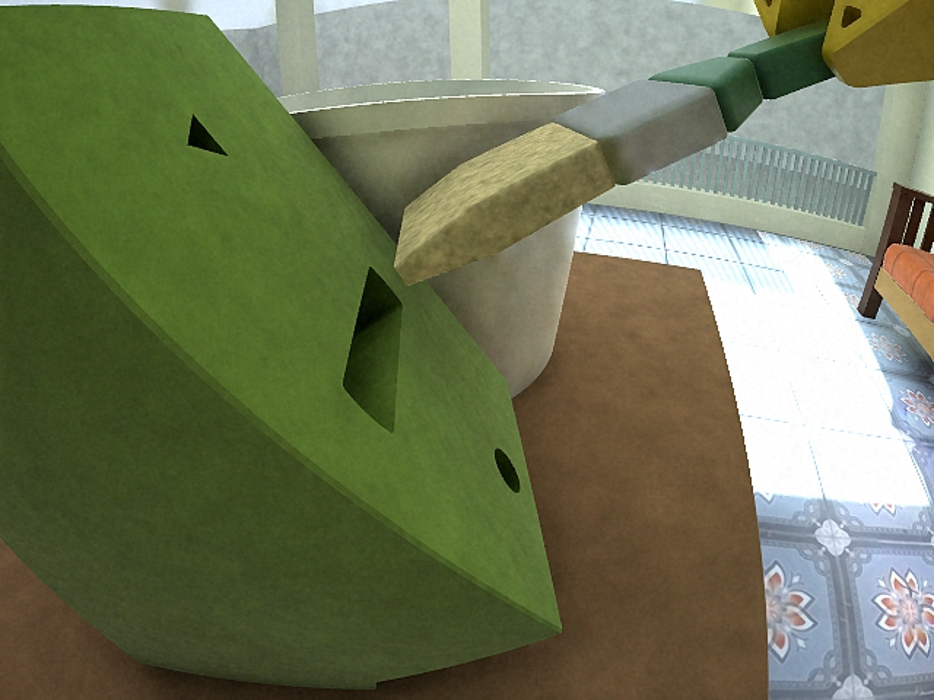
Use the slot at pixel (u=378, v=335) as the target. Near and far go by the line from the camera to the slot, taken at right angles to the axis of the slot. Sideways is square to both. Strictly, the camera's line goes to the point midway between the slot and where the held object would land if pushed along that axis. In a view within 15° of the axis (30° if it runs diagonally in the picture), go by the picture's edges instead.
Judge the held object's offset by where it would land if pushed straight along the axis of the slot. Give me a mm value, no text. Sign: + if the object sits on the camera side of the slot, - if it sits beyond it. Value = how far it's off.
-24

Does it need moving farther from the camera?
No.

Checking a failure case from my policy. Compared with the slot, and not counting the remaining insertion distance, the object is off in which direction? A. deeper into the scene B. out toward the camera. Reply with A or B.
A

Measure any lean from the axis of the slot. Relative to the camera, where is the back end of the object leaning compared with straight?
Away from the camera

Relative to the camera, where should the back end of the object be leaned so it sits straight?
Toward the camera

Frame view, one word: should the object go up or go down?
down

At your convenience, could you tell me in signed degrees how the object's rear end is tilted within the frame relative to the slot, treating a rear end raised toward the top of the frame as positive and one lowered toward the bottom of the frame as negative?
-5°

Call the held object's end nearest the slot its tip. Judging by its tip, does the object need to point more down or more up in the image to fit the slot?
down
